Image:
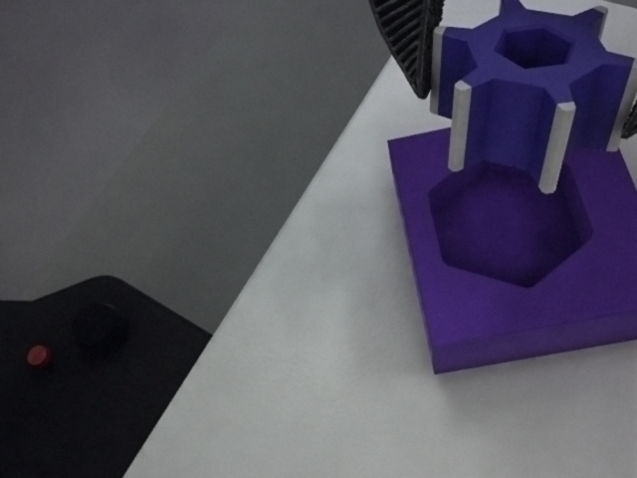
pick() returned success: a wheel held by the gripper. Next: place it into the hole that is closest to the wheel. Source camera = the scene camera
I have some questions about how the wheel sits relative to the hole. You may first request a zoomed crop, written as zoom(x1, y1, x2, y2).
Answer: zoom(257, 0, 637, 380)
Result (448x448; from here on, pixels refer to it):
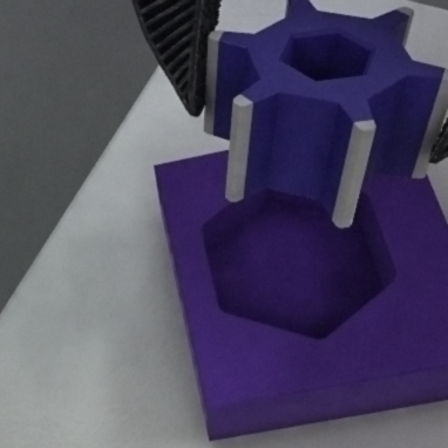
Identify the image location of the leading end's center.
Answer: (310, 151)
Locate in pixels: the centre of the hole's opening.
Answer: (295, 251)
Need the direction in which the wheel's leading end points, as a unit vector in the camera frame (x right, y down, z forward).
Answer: [0.08, 0.65, 0.75]
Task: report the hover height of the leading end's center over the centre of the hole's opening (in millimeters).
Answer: 57.0 mm
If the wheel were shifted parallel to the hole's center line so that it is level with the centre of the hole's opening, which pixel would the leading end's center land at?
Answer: (298, 238)
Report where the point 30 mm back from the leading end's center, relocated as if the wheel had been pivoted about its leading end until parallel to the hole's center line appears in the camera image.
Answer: (318, 90)
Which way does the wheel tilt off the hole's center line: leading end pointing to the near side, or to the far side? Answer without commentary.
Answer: near side
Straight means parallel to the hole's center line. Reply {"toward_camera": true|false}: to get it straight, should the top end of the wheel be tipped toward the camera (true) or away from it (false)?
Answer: {"toward_camera": true}
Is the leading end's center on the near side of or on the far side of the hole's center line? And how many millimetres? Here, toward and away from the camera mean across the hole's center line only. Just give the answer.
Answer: far side, 5.5 mm
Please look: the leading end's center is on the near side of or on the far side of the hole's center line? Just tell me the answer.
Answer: far side
